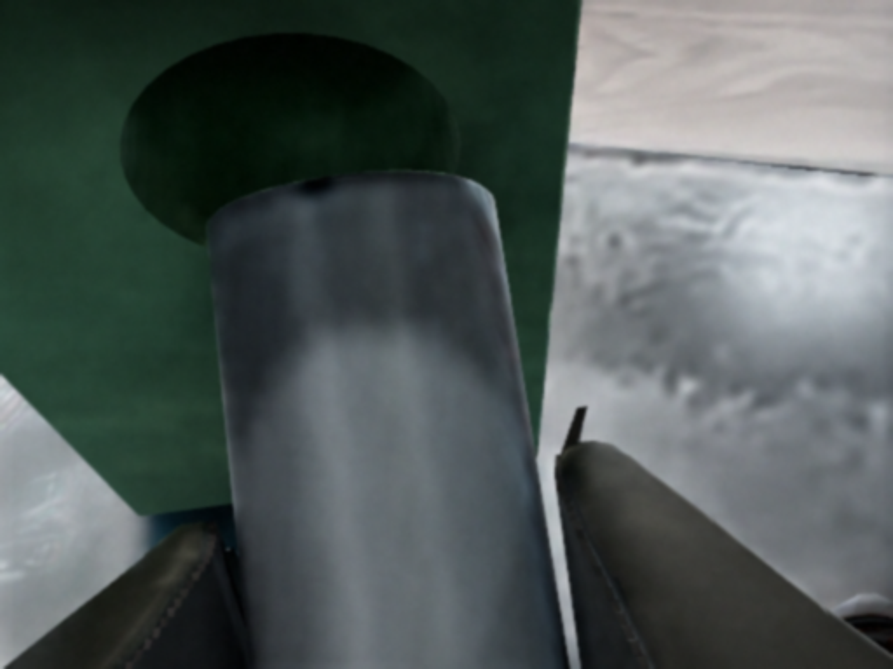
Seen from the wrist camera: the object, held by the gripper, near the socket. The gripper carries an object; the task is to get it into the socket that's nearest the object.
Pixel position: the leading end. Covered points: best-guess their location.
(351, 211)
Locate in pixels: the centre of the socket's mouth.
(295, 164)
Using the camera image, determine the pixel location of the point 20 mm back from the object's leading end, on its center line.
(385, 471)
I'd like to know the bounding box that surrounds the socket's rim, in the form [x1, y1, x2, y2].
[119, 33, 460, 261]
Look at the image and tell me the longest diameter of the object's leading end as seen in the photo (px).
288
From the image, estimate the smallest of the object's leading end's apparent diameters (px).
95
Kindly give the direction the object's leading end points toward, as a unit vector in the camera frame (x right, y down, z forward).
[-0.14, -0.97, 0.19]
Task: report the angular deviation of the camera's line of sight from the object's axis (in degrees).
71
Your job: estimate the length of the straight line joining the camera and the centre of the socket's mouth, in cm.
7.6 cm
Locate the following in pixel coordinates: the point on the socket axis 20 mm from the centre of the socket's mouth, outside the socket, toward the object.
(310, 387)
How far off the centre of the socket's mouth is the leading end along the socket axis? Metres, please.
0.005 m
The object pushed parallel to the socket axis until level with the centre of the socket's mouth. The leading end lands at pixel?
(346, 162)
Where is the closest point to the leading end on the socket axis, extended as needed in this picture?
(298, 214)
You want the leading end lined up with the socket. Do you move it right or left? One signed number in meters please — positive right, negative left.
-0.004
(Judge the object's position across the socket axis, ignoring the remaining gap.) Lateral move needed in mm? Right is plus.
-4 mm
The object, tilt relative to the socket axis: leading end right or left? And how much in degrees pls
2° left
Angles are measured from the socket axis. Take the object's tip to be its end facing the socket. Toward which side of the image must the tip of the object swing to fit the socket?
Right
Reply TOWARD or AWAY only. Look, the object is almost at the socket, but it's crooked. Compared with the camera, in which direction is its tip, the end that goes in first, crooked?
TOWARD
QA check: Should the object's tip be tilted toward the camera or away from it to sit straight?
The tip should be tilted 20° away from the camera.
